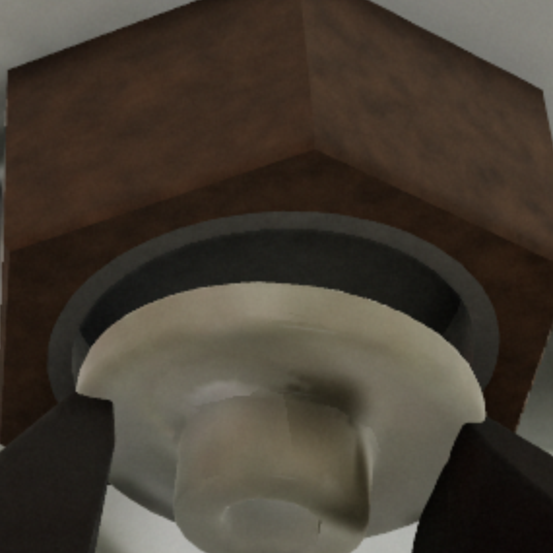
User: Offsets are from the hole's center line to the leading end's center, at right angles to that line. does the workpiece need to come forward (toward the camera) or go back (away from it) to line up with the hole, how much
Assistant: back, 4.5 mm
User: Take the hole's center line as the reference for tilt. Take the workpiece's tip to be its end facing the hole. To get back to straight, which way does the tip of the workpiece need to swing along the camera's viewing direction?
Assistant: Away from the camera
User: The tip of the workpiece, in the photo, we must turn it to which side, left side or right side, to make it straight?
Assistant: left
